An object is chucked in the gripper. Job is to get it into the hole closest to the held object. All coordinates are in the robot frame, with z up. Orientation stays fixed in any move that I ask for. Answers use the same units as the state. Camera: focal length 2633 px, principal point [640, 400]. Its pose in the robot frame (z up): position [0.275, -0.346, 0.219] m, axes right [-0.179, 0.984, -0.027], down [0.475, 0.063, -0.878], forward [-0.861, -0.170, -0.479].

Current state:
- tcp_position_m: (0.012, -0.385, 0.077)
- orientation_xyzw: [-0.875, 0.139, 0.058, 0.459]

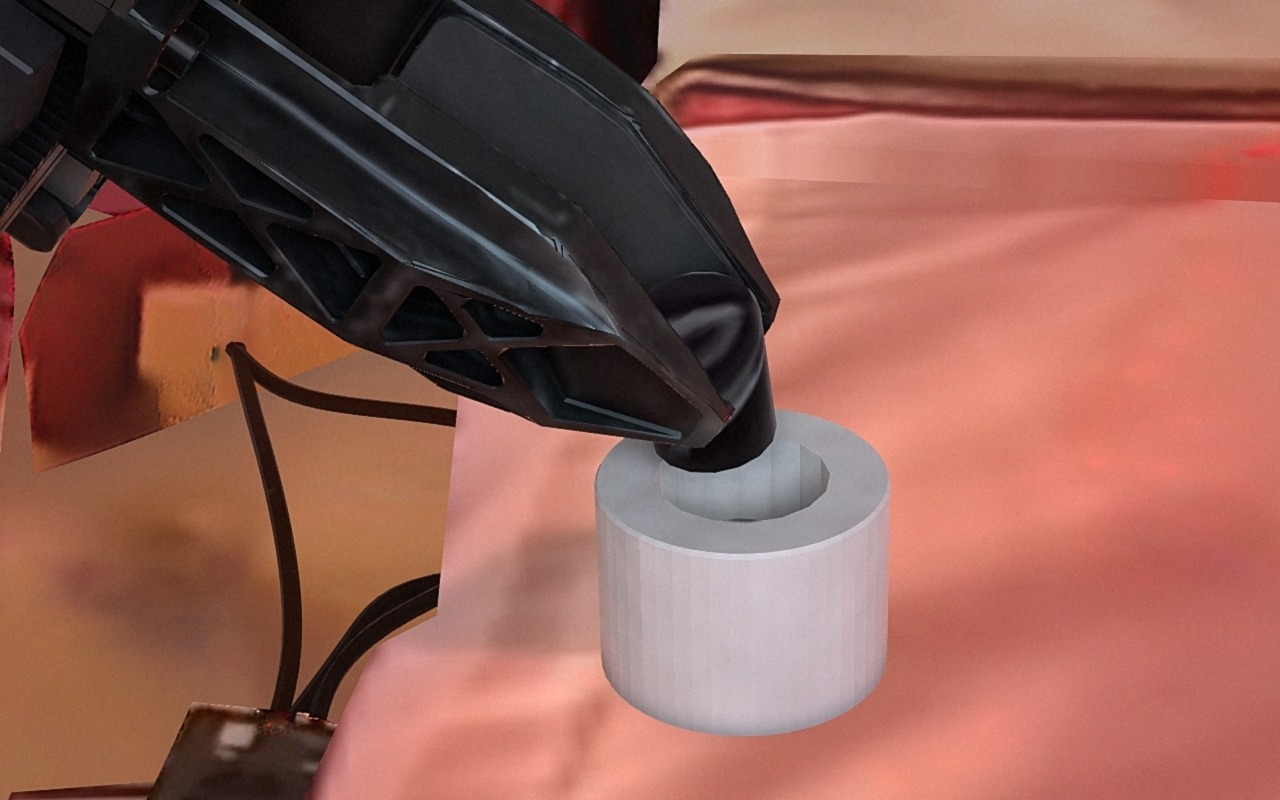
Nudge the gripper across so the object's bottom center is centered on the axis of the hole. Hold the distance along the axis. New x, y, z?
(0.012, -0.382, 0.077)
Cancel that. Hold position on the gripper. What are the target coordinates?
(0.012, -0.385, 0.077)
